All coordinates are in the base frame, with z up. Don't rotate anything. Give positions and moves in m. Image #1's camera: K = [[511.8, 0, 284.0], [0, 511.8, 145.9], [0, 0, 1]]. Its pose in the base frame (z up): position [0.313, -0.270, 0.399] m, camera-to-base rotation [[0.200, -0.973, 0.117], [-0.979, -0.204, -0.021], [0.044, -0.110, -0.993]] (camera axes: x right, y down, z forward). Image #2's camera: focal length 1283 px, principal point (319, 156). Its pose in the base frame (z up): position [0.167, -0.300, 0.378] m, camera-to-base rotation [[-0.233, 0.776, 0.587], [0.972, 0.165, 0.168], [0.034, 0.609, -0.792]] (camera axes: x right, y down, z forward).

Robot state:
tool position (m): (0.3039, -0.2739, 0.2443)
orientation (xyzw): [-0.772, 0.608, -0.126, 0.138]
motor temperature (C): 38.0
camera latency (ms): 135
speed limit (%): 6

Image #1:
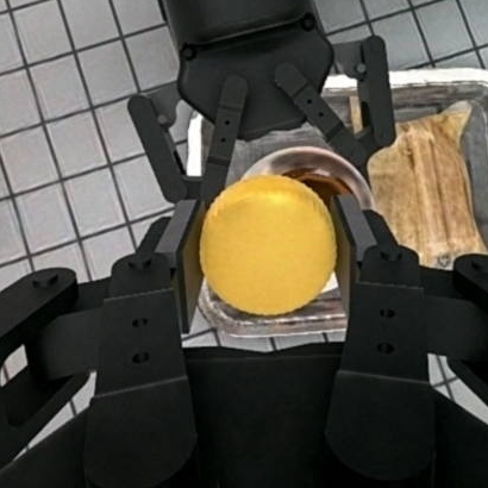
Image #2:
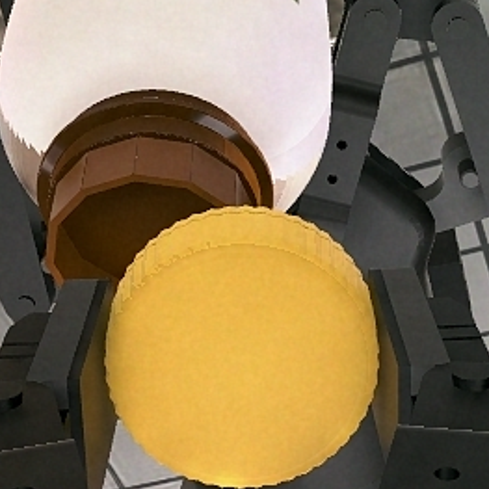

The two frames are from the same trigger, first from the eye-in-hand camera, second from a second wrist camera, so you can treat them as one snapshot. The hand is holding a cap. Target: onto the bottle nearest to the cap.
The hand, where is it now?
(0.3039, -0.2739, 0.2443)

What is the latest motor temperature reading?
38.0 C

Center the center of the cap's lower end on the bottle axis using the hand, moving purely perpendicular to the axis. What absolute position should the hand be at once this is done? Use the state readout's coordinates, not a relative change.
(0.3098, -0.2885, 0.2443)
